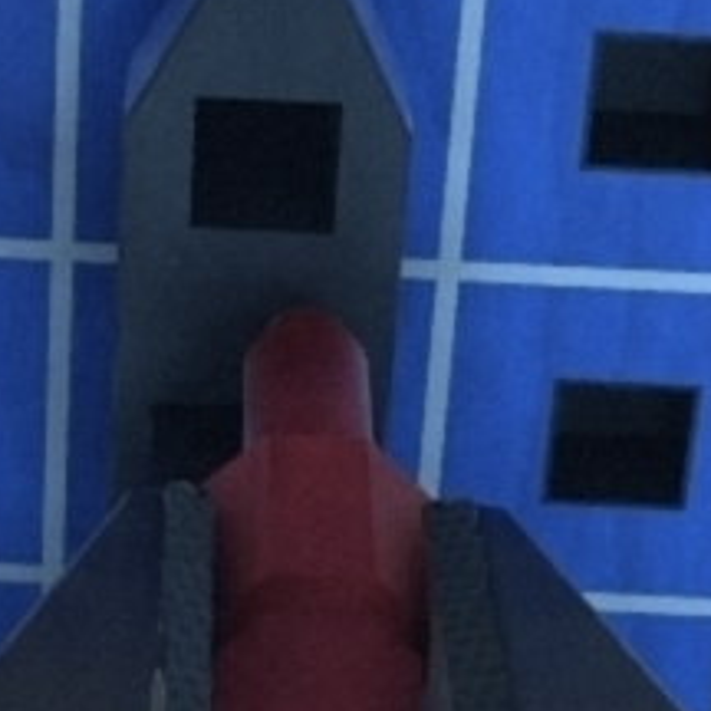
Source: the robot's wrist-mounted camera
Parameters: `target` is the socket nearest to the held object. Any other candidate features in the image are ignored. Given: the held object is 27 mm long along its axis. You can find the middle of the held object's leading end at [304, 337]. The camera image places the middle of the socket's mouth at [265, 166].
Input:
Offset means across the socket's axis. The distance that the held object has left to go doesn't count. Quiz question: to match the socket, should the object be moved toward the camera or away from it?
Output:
Toward it
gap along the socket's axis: 1.5 mm
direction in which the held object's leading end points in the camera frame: [0.01, -0.46, 0.89]
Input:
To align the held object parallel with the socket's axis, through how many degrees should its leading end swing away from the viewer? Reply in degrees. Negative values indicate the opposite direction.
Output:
+4
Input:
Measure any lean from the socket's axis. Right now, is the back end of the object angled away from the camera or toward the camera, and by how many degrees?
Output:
Away from the camera, 4 degrees
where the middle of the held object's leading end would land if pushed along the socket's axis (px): [303, 322]
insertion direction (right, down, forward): [0.02, -0.39, 0.92]
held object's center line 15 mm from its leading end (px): [310, 516]
